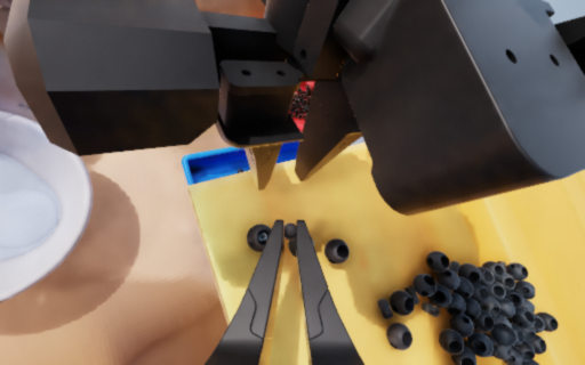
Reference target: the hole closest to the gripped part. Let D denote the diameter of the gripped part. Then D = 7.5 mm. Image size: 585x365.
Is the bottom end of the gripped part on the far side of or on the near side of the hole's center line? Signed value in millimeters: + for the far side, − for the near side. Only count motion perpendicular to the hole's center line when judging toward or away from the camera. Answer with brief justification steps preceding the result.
Leading end at (291, 234), hole at (264, 237)
Gap along the axis ≈ 22.5 mm
Pushed straight in, it lands at (277, 236)
Its miss has a component of 12.9 px to the far side
Scale that way ≈ 1.51 px/mm
Offset = 12.9 / 1.51 = 8.5 mm
Answer: +8.5
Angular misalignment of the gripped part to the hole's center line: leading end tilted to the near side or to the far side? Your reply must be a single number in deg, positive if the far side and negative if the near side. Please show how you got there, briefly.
Leading end at (291, 234)
10 mm back along its center line: (290, 230)
If it were straight, that would be at (298, 233)
The difference has a component of 6.8 px to the near side
At about 1.73 px/mm, that's 6.8 / 1.73 = 3.9 mm
Its tail end leans asin(3.9 / 10) = 23° that way, so its leading end points to the far side
Answer: +23
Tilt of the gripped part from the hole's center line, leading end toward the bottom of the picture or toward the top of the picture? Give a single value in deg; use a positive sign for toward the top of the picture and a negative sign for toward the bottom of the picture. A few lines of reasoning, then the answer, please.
Leading end at (291, 234)
10 mm back along its center line: (290, 230)
If it were straight, that would be at (298, 233)
The difference has a component of 3.4 px toward the top of the picture
At about 1.93 px/mm, that's 3.4 / 1.93 = 1.8 mm
Its tail end leans asin(1.8 / 10) = 10° that way, so its leading end points toward the bottom of the picture
Answer: -10
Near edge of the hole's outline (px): (257, 238)
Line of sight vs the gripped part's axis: 10°
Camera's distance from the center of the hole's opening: 16.7 cm
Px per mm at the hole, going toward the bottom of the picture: 1.6
